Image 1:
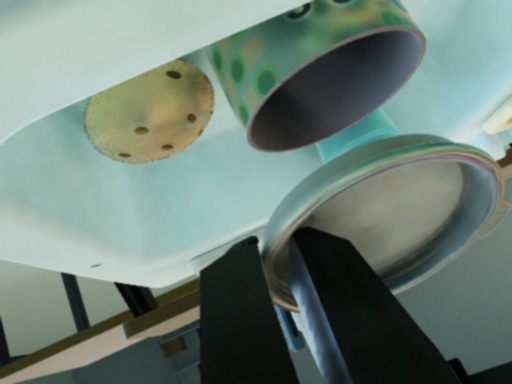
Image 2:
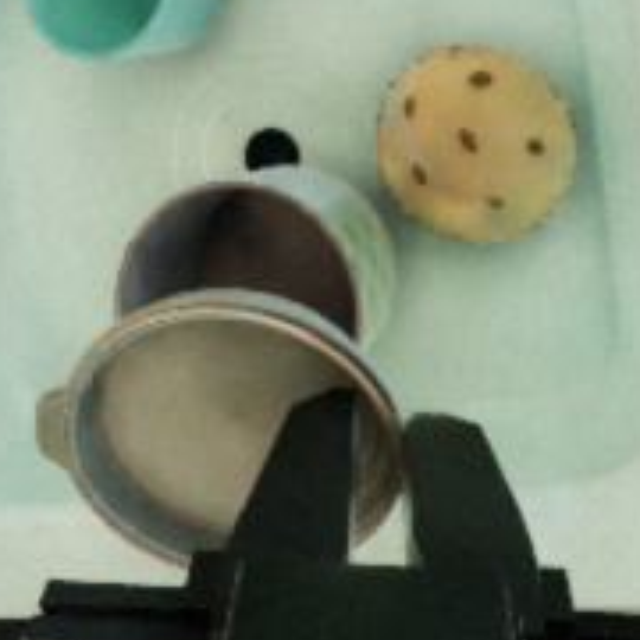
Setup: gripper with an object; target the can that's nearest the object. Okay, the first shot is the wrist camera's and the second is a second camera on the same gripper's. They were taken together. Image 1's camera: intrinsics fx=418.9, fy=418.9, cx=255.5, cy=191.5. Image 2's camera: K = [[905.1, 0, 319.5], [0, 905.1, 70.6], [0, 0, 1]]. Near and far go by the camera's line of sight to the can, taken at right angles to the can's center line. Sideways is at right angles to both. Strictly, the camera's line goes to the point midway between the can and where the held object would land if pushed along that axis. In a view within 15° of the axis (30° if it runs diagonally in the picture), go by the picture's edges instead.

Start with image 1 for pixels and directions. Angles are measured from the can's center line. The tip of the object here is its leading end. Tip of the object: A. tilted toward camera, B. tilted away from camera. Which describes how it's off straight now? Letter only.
B
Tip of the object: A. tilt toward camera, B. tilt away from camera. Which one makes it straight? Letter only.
A
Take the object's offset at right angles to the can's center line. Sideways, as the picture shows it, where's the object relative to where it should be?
Too far left
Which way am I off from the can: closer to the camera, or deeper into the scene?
Closer to the camera.
